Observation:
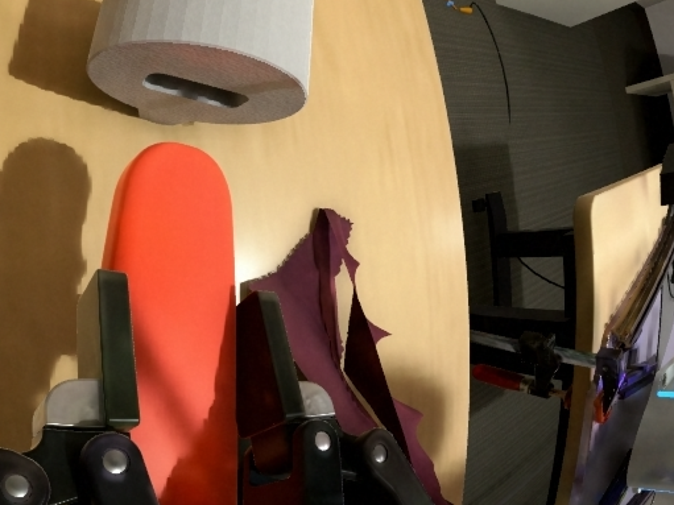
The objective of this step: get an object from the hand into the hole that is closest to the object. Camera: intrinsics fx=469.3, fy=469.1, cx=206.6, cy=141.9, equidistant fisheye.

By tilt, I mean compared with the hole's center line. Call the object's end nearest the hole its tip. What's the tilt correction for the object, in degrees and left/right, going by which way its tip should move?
5° right
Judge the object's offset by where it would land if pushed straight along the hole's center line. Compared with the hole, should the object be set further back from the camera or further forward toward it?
Further back
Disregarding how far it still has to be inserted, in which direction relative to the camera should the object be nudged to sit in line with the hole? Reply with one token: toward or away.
away
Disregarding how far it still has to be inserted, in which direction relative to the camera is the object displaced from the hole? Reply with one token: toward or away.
toward
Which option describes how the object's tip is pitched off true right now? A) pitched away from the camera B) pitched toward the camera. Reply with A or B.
A
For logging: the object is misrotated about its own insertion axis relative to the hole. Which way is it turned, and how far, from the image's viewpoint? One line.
clockwise 6 degrees
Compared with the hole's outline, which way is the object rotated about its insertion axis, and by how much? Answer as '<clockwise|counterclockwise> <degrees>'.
clockwise 6
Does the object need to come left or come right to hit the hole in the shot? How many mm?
Right, 3 mm
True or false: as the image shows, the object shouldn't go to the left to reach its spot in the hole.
True
